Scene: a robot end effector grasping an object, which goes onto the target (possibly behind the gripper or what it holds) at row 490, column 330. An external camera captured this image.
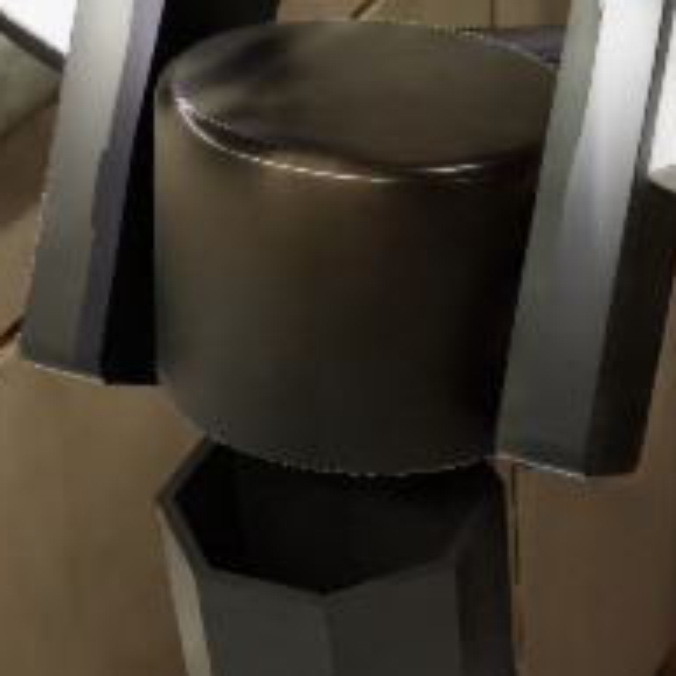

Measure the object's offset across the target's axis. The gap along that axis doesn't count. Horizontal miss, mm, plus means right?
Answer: 4.0 mm

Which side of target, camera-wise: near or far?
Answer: Far.

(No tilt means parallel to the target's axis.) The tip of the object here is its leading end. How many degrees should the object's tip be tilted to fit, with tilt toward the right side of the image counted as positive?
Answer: 6.6°

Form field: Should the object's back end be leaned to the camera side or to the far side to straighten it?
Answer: The back end should be leaned 8.2° to the camera side.
